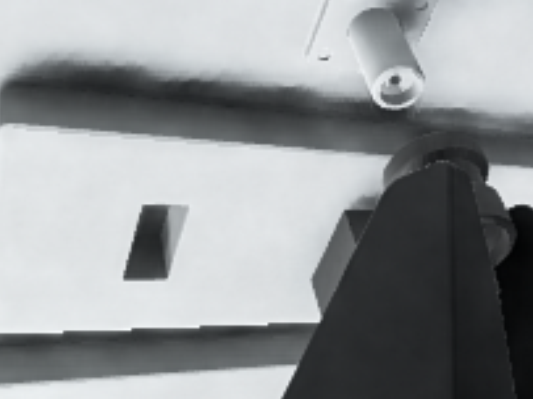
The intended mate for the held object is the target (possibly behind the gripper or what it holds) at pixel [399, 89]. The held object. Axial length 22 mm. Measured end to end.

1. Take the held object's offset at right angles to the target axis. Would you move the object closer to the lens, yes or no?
Yes
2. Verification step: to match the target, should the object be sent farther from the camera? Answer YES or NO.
NO
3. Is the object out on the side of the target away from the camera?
Yes
